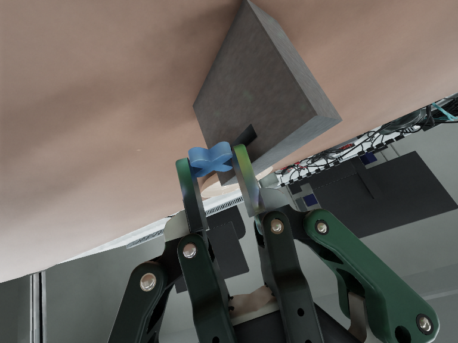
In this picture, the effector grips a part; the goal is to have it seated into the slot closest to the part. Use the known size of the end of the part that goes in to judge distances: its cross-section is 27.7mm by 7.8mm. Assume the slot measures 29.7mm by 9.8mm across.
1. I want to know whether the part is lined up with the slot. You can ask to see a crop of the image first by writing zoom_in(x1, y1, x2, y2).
zoom_in(170, 100, 290, 220)
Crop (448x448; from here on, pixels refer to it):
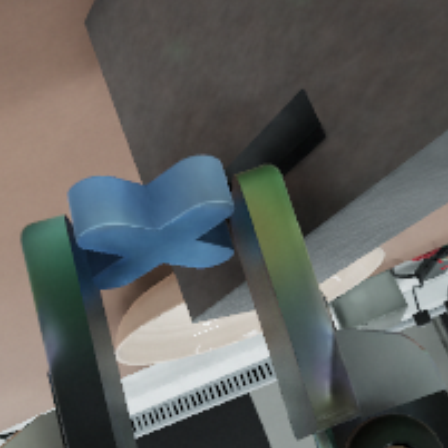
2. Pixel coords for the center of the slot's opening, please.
(262, 162)
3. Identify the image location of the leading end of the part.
(221, 240)
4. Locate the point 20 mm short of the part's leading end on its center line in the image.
(131, 224)
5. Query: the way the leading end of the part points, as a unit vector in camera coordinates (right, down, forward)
[0.68, 0.09, 0.73]
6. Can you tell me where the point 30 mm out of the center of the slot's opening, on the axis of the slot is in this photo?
(114, 165)
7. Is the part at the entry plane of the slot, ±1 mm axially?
No
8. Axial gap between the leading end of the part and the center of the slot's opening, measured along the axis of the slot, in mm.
9.5 mm
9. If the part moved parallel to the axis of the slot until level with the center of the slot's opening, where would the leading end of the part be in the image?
(262, 235)
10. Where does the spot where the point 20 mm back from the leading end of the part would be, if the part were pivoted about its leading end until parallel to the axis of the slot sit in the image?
(119, 252)
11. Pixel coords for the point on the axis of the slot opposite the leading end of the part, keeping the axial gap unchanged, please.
(221, 163)
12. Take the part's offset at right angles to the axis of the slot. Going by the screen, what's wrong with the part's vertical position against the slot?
It's low
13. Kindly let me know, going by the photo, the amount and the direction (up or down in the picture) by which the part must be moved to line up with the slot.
Up, 13.2 mm
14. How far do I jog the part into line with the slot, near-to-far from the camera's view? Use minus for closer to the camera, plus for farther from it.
-1.4 mm
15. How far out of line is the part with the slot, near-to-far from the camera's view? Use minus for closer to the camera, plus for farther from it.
+1.4 mm
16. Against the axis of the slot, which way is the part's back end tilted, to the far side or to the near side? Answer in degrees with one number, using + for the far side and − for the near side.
-9
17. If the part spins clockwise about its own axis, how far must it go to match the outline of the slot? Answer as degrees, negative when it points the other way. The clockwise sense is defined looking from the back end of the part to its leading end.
-1
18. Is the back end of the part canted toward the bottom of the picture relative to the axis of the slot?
No
